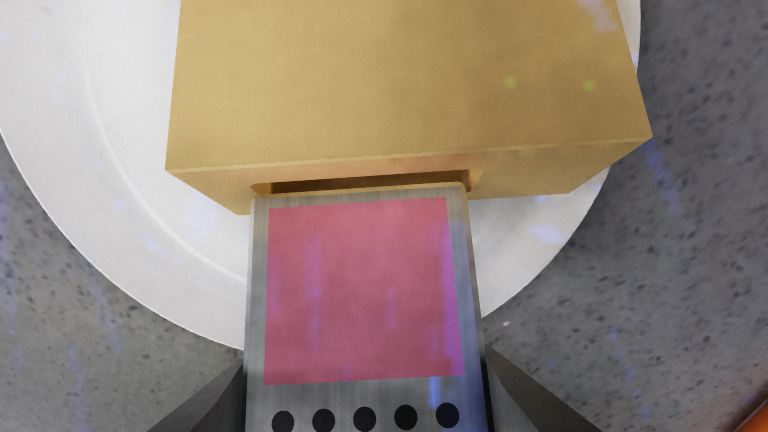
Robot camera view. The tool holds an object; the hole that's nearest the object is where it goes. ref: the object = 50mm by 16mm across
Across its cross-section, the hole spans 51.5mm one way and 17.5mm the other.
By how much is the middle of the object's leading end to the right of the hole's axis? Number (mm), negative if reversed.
-2.2
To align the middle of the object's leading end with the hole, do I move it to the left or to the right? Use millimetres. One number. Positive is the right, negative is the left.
2.2
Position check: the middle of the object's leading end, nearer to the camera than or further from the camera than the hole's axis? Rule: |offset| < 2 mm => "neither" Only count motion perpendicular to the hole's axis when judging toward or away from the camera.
Further
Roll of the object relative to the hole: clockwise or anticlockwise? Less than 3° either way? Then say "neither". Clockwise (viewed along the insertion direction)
neither
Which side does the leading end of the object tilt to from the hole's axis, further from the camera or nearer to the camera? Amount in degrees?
Further, 1°
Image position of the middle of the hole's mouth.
(368, 189)
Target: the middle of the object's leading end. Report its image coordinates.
(359, 196)
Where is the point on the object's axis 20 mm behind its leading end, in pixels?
(363, 277)
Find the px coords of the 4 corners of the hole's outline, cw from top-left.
(246, 184), (486, 167), (469, 193), (272, 206)
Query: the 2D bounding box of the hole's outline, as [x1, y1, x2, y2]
[246, 167, 486, 206]
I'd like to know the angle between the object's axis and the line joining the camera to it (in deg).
72°
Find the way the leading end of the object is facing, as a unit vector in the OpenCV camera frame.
[-0.05, -0.96, 0.26]
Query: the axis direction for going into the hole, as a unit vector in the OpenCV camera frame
[-0.06, -0.97, 0.25]
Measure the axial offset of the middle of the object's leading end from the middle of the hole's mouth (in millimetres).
0.3 mm
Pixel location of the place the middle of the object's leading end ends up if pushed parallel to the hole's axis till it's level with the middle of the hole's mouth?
(359, 195)
